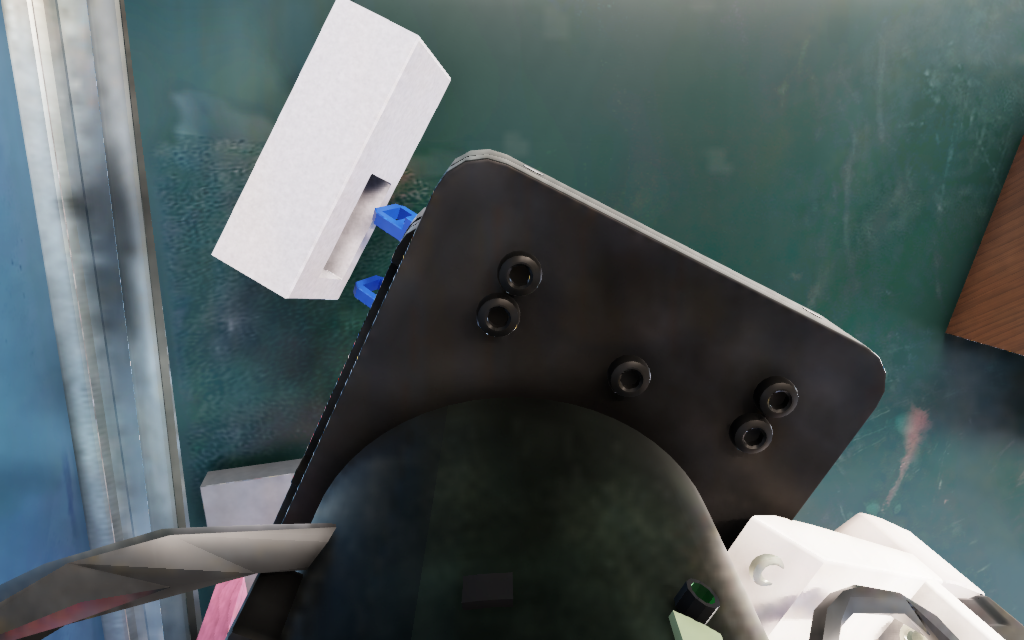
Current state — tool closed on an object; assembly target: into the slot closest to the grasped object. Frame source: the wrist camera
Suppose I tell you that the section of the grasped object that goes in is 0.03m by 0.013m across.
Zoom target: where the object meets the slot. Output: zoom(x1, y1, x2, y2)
zoom(240, 130, 490, 380)
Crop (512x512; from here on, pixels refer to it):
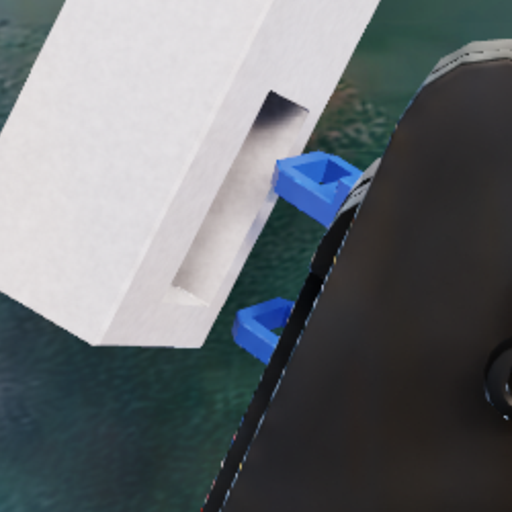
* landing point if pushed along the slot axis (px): [263, 236]

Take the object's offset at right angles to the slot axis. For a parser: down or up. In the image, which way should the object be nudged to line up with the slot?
up

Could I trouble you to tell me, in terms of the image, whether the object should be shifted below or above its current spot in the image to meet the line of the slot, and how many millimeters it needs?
Above, 2.4 mm

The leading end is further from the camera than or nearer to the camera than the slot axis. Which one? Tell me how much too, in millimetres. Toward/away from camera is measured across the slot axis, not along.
further, 14.1 mm

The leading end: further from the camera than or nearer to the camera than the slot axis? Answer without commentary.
further
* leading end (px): [273, 242]

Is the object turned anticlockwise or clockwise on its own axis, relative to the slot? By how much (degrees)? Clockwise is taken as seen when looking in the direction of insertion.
anticlockwise, 24°

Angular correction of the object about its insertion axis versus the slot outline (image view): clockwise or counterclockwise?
clockwise

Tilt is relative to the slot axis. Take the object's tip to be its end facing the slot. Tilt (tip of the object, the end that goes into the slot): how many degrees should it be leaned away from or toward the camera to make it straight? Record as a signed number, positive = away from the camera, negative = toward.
-11°
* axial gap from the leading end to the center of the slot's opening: 1.9 mm
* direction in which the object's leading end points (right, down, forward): [-0.79, -0.52, 0.32]
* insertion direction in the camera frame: [-0.86, -0.49, 0.14]
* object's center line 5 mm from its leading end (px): [297, 258]

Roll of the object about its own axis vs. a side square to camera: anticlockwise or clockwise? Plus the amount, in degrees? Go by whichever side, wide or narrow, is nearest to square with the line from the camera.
anticlockwise, 33°

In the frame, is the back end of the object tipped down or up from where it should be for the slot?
down

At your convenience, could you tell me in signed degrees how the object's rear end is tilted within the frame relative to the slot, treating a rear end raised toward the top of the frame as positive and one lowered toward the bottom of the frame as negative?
-4°
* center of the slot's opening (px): [238, 203]
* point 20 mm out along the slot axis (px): [357, 270]
